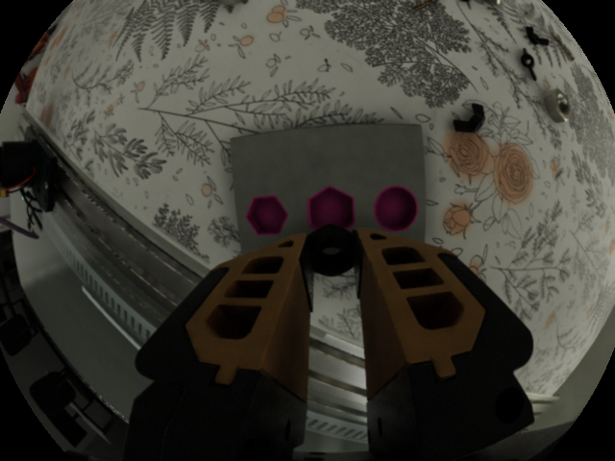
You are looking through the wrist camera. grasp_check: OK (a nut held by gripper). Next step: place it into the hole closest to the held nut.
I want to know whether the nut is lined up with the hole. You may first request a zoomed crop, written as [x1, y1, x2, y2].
[230, 170, 380, 320]
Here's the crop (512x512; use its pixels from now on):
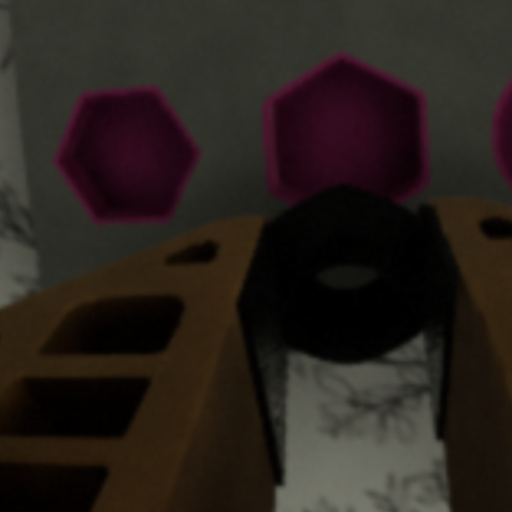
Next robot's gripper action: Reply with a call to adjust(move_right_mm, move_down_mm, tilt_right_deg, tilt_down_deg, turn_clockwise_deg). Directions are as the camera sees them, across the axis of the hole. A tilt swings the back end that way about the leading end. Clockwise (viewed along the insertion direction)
adjust(-0.3, -10.4, -3, -21, 0)
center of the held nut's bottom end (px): (344, 249)
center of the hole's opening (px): (345, 143)
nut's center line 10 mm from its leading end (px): (347, 305)
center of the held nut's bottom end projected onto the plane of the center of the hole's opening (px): (346, 217)
